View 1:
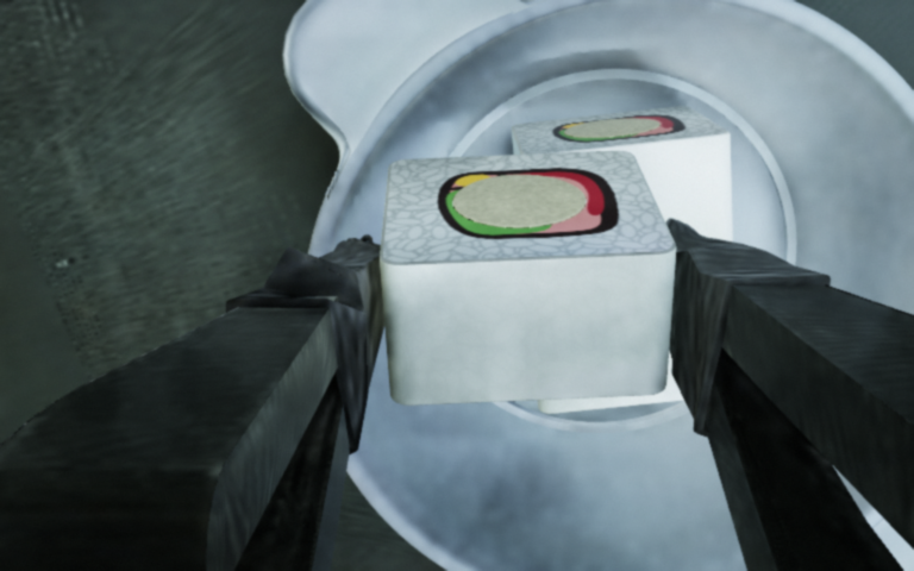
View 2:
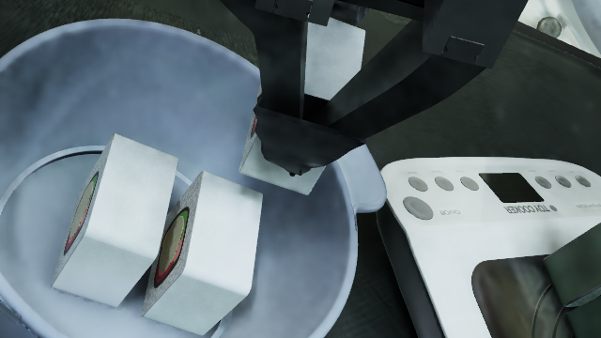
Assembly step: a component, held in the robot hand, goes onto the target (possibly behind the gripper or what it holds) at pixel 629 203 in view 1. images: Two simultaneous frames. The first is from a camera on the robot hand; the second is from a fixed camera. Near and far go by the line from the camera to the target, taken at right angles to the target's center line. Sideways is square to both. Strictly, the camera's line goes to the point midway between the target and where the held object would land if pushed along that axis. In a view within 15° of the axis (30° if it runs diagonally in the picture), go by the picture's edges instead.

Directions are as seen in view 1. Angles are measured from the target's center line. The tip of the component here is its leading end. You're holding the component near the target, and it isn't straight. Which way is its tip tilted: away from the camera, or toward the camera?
toward
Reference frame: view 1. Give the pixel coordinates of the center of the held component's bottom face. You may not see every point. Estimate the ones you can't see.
(507, 230)
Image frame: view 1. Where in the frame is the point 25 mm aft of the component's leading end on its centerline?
(517, 296)
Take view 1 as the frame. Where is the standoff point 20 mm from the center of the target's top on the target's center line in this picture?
(650, 231)
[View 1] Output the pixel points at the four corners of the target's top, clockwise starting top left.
(524, 155), (726, 132), (730, 248), (535, 271)
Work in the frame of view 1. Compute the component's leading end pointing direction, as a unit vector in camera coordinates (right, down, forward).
[-0.02, -0.46, 0.89]
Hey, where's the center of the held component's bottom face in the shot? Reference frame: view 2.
(236, 161)
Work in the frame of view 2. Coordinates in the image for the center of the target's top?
(227, 227)
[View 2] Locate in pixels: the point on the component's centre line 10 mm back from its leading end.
(245, 142)
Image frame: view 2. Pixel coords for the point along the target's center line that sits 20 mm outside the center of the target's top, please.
(256, 194)
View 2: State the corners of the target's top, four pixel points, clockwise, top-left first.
(202, 168), (264, 191), (252, 289), (184, 267)
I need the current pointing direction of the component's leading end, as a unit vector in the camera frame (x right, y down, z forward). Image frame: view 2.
[-0.33, 0.57, 0.75]
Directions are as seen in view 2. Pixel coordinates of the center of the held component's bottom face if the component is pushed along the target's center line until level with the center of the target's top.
(231, 167)
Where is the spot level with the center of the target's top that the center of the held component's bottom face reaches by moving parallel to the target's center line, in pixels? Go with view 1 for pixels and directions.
(506, 225)
